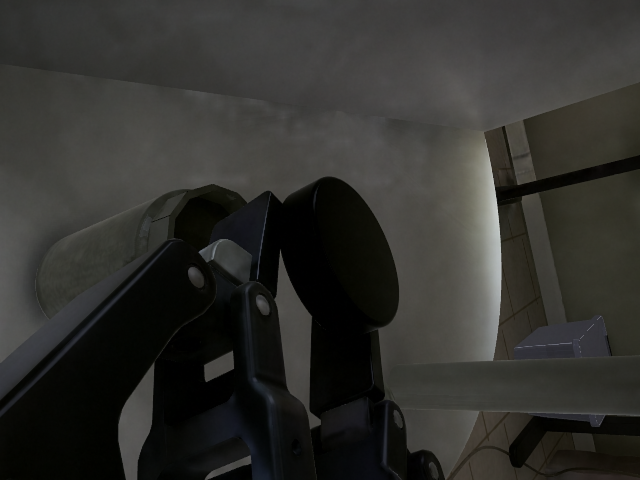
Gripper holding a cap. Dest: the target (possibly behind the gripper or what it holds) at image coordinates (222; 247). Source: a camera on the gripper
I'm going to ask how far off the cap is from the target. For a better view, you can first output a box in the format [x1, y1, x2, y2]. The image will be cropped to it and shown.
[110, 80, 450, 420]
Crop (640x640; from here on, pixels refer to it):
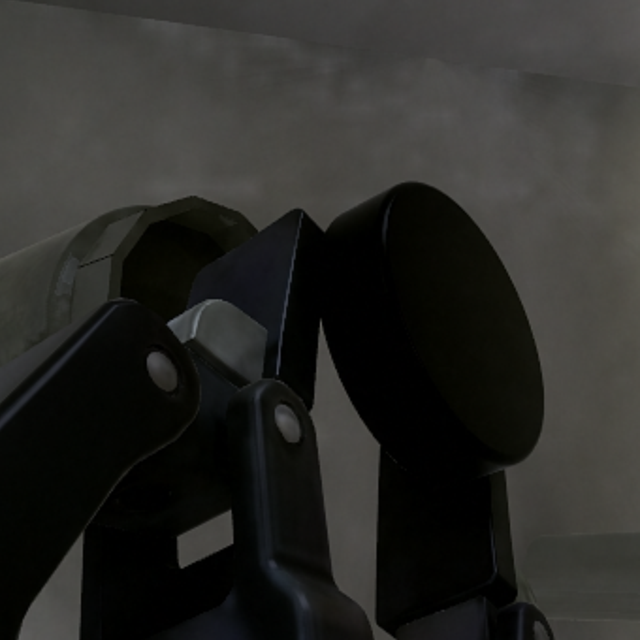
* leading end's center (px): [407, 344]
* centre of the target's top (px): [211, 315]
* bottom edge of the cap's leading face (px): [463, 482]
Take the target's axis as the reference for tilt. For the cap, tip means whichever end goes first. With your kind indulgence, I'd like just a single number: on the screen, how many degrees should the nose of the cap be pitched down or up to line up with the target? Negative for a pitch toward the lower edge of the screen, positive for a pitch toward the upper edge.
+10°
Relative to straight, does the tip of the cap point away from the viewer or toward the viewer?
toward
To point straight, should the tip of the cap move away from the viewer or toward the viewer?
away
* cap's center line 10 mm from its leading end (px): [462, 321]
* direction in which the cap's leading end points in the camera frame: [-0.81, 0.37, 0.46]
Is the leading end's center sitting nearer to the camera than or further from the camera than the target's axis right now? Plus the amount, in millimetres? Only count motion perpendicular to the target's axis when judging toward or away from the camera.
further, 13.3 mm
